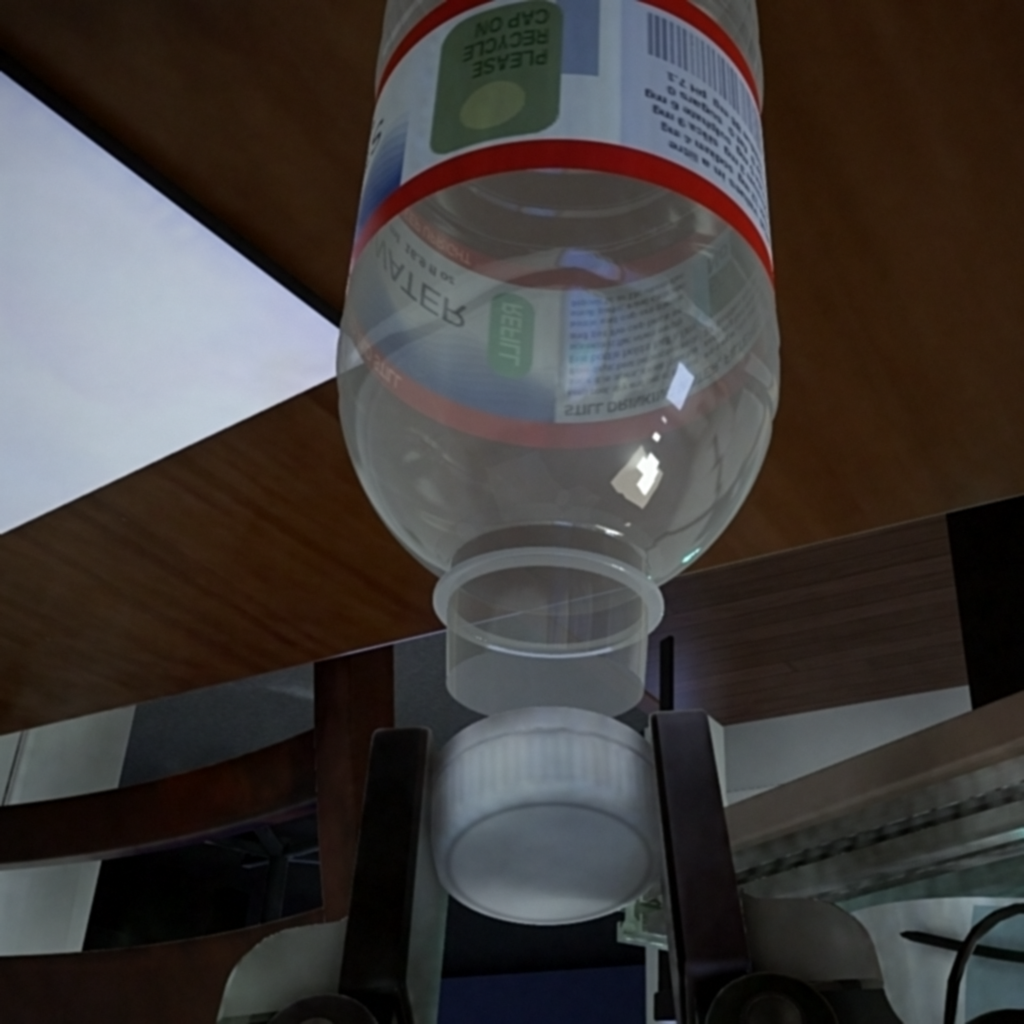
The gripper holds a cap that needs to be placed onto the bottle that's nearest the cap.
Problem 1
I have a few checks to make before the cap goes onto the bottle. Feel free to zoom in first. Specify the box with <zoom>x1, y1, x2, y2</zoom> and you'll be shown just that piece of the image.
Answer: <zoom>290, 530, 700, 940</zoom>
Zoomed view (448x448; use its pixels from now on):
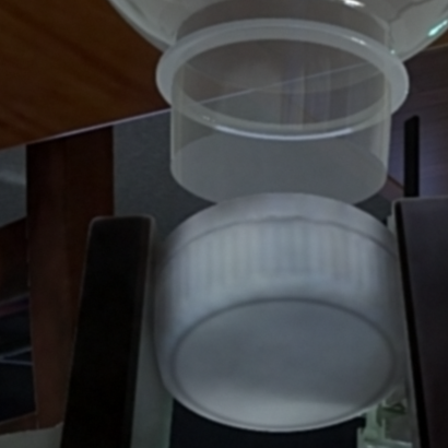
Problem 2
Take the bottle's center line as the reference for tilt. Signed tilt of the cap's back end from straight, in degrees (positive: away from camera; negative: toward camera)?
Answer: -19°
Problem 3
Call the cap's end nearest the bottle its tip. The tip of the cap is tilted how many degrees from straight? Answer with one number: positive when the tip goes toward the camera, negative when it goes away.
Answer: -19°
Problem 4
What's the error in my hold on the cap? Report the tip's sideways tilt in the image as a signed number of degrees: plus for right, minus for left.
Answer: -3°
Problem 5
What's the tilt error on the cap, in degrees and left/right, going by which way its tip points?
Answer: 3° left
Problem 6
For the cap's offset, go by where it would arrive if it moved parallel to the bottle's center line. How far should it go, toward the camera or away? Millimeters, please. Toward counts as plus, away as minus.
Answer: +5 mm
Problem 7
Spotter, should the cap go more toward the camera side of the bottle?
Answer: Yes
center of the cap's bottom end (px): (279, 275)
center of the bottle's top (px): (278, 173)
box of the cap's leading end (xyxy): [151, 191, 407, 350]
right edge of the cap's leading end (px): (408, 275)
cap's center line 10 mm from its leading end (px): (282, 352)
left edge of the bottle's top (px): (168, 169)
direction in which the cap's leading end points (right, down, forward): [-0.01, -0.65, 0.76]
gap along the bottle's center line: 10 mm
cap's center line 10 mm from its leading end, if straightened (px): (276, 365)
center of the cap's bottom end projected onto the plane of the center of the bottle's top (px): (283, 189)
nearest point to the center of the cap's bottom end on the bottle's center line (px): (274, 261)
